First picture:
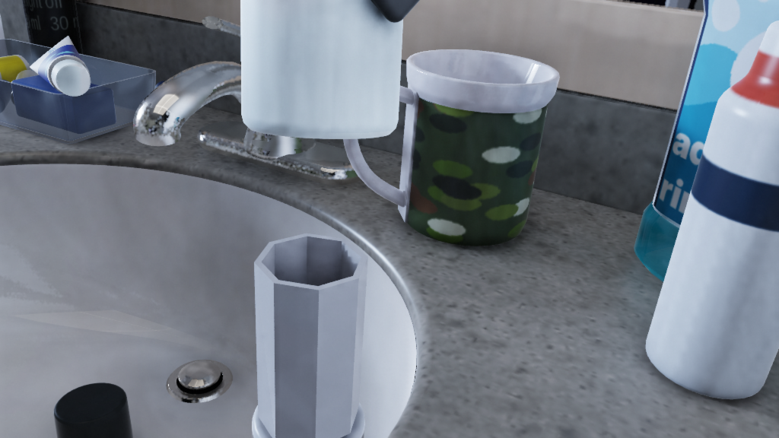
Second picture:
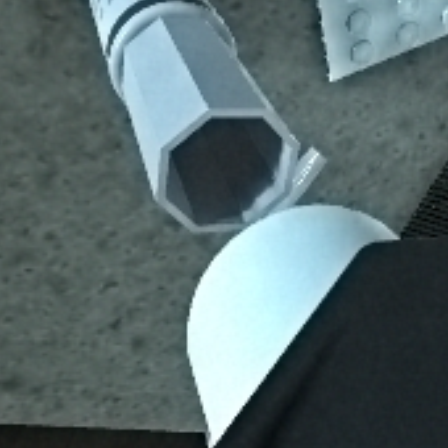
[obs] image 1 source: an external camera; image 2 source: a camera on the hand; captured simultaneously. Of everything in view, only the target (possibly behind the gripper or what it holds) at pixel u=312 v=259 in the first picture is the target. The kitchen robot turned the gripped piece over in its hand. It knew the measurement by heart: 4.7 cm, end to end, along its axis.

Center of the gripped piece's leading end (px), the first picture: x=320, y=131
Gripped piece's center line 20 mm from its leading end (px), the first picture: x=322, y=24
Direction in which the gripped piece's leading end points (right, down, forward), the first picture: [-0.05, 0.97, 0.23]
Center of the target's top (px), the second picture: x=229, y=172
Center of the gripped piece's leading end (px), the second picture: x=301, y=308
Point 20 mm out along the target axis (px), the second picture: x=266, y=248
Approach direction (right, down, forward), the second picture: [-0.34, -0.45, 0.83]
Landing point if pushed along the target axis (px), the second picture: x=238, y=183
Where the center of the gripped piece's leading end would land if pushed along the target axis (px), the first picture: x=317, y=265
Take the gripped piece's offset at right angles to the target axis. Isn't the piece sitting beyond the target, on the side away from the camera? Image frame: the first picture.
No
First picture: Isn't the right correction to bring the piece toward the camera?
No
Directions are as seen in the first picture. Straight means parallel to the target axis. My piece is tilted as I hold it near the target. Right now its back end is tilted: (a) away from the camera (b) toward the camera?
a
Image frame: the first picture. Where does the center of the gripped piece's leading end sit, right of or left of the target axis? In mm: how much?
Right, 1.2 mm
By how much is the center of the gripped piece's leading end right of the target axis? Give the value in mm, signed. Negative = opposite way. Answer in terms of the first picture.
+1.2
